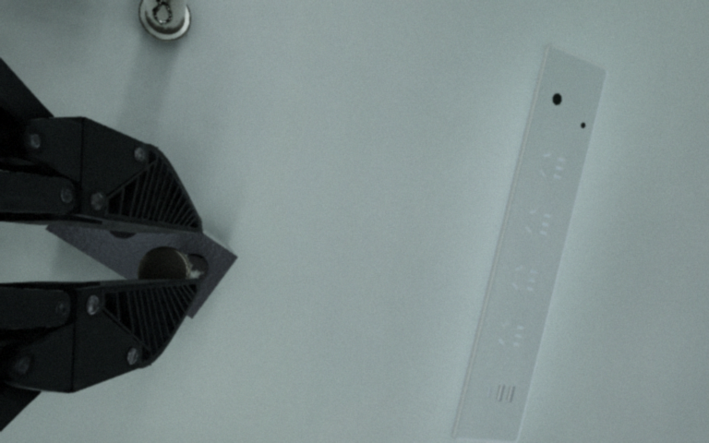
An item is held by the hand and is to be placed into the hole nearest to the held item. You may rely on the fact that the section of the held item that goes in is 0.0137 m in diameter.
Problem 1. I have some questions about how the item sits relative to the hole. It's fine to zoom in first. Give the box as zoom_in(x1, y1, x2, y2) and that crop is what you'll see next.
zoom_in(130, 220, 230, 320)
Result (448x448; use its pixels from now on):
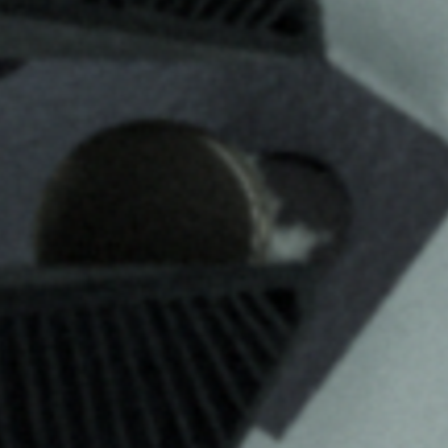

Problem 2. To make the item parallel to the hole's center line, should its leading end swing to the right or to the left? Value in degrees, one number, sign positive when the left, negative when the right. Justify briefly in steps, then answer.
Leading end at (285, 224)
50 mm back along its center line: (185, 229)
If it were straight, that would be at (315, 333)
The difference has a component of 125.4 px to the left
At about 12.3 px/mm, that's 125.4 / 12.3 = 10.2 mm
Its back end leans asin(10.2 / 50) = 12° that way, so its leading end points to the right
Final answer: 12

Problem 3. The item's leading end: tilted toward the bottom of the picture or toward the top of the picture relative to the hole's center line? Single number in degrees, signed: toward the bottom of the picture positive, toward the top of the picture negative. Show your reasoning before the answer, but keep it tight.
Leading end at (285, 224)
50 mm back along its center line: (185, 229)
If it were straight, that would be at (315, 333)
The difference has a component of 108.0 px toward the top of the picture
At about 11.35 px/mm, that's 108.0 / 11.35 = 9.5 mm
Its back end leans asin(9.5 / 50) = 11° that way, so its leading end points toward the bottom of the picture
Final answer: 11

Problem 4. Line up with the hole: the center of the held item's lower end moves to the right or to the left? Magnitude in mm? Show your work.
Leading end at (285, 224), hole at (283, 217)
Gap along the axis ≈ 4.6 mm
Pushed straight in, it lands at (283, 216)
Its miss has a component of 0.4 px to the left
Scale that way ≈ 9.67 px/mm
Offset = 0.4 / 9.67 = 0.0 mm
Final answer: 0.0 mm
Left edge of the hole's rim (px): (213, 221)
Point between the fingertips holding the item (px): (178, 230)
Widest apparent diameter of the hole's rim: 140 px
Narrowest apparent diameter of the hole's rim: 129 px
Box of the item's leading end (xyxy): [218, 161, 351, 288]
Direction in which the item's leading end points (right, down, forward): [-0.14, 0.09, 0.99]
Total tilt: 16 degrees
